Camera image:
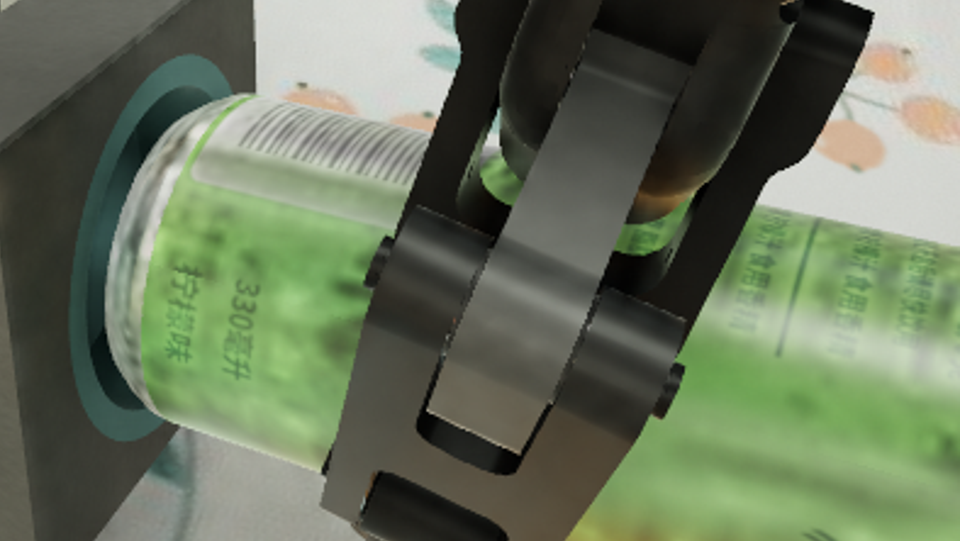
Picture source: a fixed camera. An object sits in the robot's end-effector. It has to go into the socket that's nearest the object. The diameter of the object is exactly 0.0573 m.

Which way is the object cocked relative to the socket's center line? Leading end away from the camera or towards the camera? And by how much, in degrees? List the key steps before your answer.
If it were straight, the object would be seen about 66° from end-on
It's seen about 65° from end-on
Its back end leans 66 - 65 = 1° towards the camera, so its leading end points away from the camera
Final answer: 1° away

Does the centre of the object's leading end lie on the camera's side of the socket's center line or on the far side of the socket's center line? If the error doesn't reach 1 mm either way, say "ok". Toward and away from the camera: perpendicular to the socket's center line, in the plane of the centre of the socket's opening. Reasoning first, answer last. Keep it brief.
Leading end at (177,246), socket at (167,248)
Gap along the axis ≈ 4.6 mm
Pushed straight in, it lands at (153,242)
Its miss has a component of 14.6 px towards the camera
Scale that way ≈ 2.33 px/mm
Offset = 14.6 / 2.33 = 6.3 mm
Final answer: camera's side

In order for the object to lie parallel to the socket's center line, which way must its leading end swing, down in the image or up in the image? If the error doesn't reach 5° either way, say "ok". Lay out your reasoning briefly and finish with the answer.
Leading end at (177,246)
50 mm back along its center line: (453,323)
If it were straight, that would be at (460,304)
The difference has a component of 19.1 px down in the image
At about 6.33 px/mm, that's 19.1 / 6.33 = 3.0 mm
Its back end leans asin(3.0 / 50) = 3° that way, so its leading end points up in the image
Final answer: ok
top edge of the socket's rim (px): (200,88)
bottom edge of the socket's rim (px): (134,410)
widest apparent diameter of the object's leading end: 292 px
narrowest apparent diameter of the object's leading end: 123 px
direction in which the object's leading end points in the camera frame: [-0.87, -0.21, 0.43]
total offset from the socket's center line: 6.3 mm
